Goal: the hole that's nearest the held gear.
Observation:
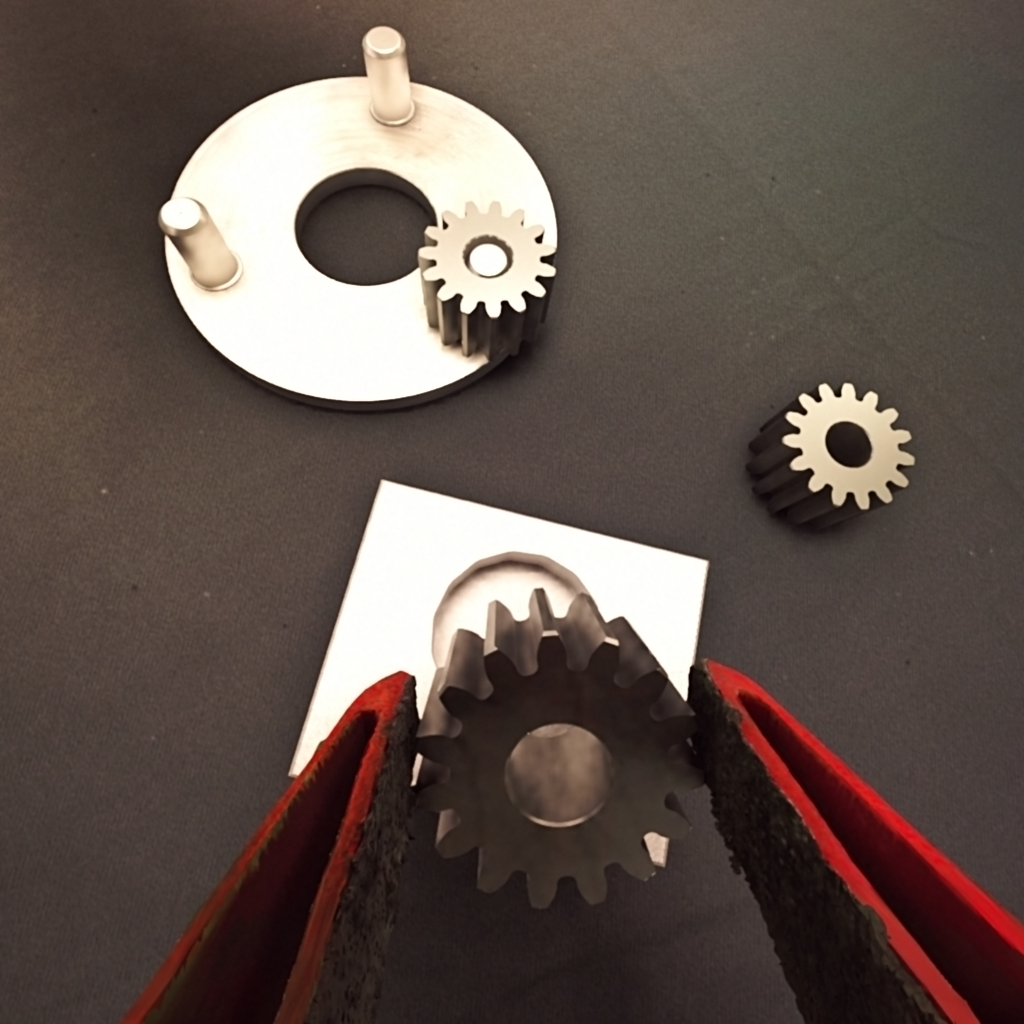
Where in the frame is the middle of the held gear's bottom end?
x=545, y=697

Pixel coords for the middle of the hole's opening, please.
x=518, y=636

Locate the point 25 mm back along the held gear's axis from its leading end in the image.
x=559, y=774

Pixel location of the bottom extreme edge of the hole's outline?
x=518, y=730

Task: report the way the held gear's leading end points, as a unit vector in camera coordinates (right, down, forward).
[-0.02, -0.12, 0.99]

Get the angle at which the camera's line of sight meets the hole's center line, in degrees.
6 degrees

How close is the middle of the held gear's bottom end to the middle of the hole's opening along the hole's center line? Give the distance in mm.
Can't tell exactly from nearly end-on: roughly 32 to 48 mm. A look from the side would settle it.

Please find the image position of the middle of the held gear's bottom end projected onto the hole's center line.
x=535, y=626

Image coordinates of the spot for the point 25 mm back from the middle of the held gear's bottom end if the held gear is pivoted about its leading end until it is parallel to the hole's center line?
x=568, y=707

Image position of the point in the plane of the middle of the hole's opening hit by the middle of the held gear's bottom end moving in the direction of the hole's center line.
x=525, y=689

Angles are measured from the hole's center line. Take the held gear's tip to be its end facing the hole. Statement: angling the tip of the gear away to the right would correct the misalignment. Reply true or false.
false

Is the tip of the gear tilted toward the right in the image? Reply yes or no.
yes

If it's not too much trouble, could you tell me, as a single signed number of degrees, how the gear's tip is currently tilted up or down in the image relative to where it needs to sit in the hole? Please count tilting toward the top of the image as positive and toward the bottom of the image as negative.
+22°

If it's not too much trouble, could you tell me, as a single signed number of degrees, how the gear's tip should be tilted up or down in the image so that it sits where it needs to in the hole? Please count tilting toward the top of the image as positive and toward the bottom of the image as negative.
-22°

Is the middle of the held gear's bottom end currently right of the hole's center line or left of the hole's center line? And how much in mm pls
right, 1.7 mm

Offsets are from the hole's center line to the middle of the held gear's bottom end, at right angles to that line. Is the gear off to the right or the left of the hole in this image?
The right

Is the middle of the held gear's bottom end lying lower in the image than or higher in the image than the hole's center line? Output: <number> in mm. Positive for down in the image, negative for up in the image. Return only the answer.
13.0

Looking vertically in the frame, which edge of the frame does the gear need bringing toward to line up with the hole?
The top edge
